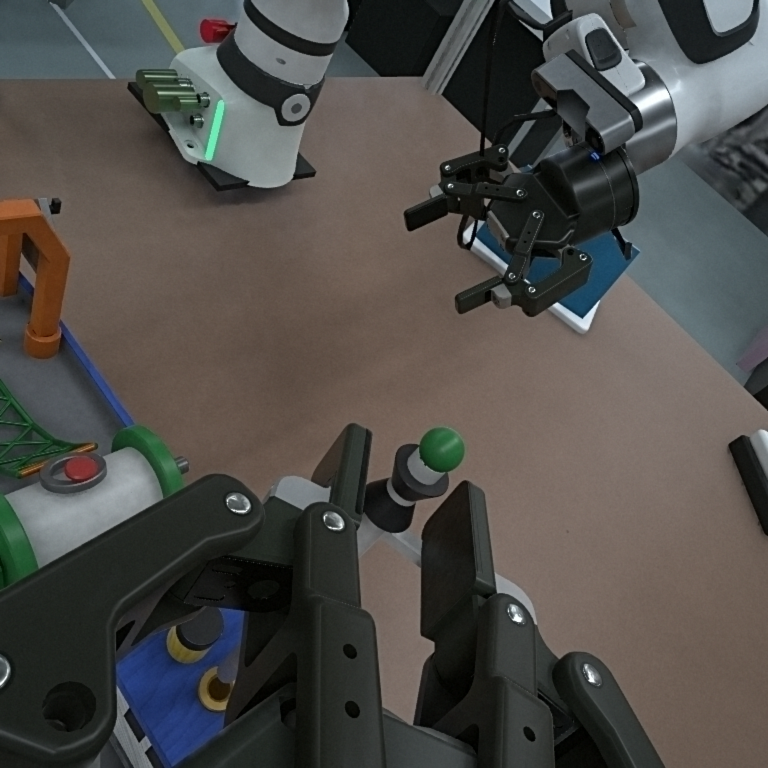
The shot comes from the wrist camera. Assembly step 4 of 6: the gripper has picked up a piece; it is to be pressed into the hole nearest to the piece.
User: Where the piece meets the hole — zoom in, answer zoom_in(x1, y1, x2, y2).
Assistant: zoom_in(160, 630, 260, 730)
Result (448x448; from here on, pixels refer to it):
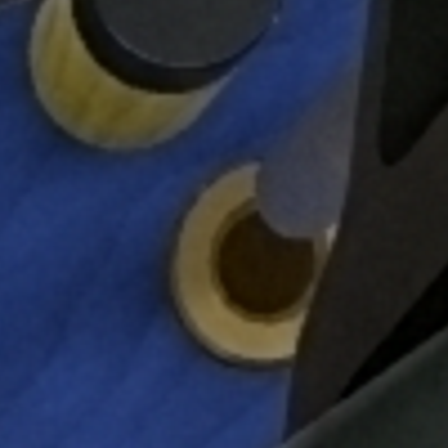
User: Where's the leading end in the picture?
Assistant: [292, 196]
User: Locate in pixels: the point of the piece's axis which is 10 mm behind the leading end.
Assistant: [335, 152]
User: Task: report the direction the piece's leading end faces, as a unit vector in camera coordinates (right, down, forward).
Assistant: [-0.50, 0.63, 0.60]
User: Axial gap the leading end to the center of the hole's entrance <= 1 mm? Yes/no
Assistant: No
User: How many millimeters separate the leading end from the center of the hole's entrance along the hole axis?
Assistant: 12 mm
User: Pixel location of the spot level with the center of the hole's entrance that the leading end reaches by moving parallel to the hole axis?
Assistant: [251, 239]
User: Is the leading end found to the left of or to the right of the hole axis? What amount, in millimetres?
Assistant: 2 mm left
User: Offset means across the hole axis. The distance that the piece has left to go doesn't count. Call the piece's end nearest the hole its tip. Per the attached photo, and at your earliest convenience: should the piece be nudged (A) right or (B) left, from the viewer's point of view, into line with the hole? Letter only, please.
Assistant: A
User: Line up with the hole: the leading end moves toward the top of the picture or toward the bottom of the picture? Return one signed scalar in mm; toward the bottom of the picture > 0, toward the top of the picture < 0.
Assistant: +1
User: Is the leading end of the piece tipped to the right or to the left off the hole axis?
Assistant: Left
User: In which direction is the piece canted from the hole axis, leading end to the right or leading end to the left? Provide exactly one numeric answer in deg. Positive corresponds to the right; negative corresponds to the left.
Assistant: -3
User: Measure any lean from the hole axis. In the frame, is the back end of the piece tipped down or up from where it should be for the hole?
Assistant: up
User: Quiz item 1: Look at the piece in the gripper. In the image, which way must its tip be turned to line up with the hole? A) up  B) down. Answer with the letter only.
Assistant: A
